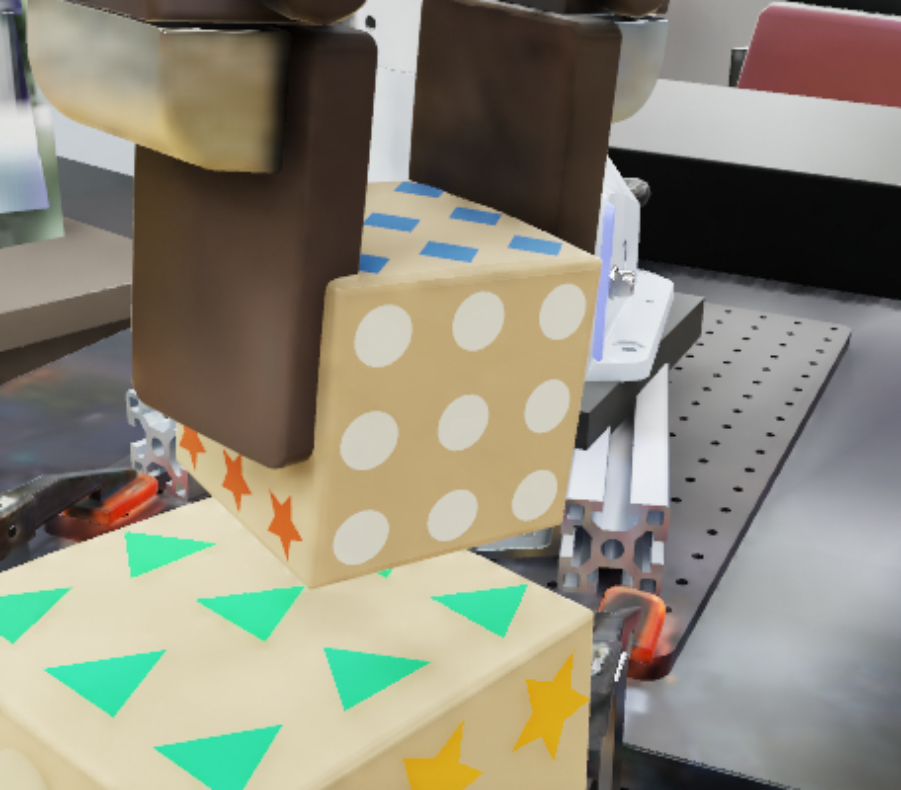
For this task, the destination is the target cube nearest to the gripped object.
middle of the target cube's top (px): (253,605)
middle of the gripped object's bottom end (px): (368,495)
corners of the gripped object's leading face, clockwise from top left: (172,462), (414,418), (565,528), (308,597)
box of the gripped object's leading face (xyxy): [172, 418, 565, 597]
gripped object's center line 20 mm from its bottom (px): (382,317)
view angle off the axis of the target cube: 59.6°
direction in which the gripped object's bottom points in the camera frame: [-0.15, 0.92, 0.37]
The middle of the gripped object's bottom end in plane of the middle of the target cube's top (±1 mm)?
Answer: no
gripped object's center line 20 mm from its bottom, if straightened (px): (367,315)
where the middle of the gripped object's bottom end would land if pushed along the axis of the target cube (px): (369,631)
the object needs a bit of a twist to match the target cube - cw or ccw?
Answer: ccw
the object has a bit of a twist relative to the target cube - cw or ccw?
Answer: cw
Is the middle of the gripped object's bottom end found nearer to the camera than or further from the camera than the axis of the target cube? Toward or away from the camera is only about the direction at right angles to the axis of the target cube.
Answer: nearer
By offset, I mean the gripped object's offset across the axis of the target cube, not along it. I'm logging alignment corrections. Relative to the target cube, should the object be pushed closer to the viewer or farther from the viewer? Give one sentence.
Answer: It should be pushed farther from the viewer.
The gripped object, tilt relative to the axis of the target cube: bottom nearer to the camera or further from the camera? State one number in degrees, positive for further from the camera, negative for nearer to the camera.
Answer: 1.8
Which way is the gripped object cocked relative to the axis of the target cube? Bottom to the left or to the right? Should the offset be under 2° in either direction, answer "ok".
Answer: left
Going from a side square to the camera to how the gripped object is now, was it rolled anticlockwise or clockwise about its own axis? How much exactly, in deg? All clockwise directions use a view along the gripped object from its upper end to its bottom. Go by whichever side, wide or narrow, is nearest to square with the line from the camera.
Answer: anticlockwise, 32.3°
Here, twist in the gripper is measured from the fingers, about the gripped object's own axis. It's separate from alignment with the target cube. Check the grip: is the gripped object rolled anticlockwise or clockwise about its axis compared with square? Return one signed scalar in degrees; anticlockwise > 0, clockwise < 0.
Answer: -13.5
